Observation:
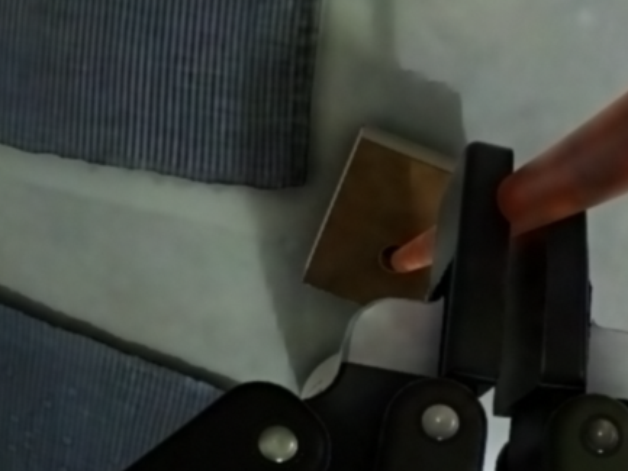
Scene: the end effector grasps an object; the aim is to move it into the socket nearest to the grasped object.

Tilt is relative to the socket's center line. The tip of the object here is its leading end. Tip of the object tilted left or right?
Left
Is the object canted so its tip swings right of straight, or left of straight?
Left
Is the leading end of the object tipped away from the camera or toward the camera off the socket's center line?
away
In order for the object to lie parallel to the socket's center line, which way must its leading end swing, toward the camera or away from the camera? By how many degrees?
toward, 23 deg
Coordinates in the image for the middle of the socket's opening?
[394, 258]
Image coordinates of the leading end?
[402, 260]
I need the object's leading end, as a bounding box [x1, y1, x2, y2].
[390, 249, 414, 272]
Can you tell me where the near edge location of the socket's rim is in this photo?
[394, 245]
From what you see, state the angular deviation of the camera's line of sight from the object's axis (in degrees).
6 deg
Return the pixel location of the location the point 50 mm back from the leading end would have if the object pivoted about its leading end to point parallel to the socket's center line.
[406, 319]
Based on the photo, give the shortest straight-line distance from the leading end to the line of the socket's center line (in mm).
2.9 mm
